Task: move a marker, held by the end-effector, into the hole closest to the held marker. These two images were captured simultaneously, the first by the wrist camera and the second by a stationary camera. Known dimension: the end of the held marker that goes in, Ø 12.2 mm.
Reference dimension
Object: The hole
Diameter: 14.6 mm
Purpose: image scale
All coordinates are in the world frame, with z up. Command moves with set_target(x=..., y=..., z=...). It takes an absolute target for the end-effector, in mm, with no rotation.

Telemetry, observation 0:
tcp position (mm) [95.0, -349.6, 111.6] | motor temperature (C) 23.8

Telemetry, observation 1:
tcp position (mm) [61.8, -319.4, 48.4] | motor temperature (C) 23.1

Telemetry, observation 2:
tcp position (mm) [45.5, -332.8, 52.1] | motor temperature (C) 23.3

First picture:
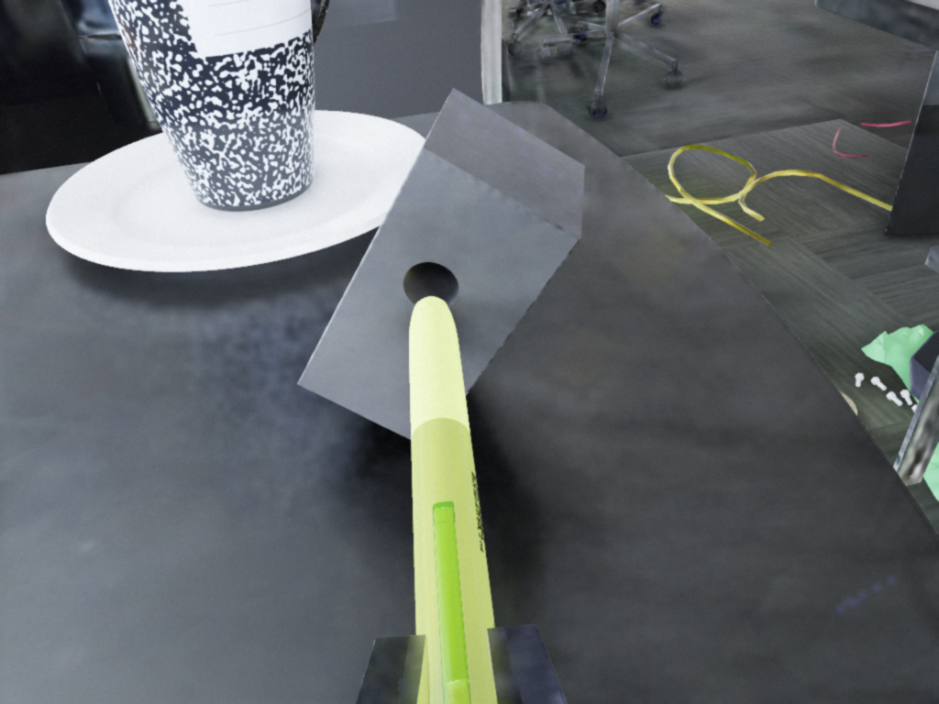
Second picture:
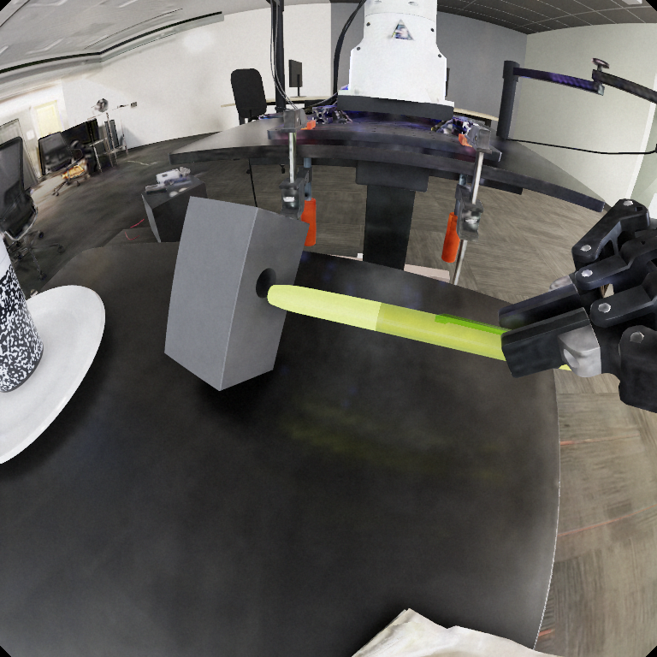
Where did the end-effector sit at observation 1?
[61.8, -319.4, 48.4]
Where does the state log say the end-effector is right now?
[45.5, -332.8, 52.1]
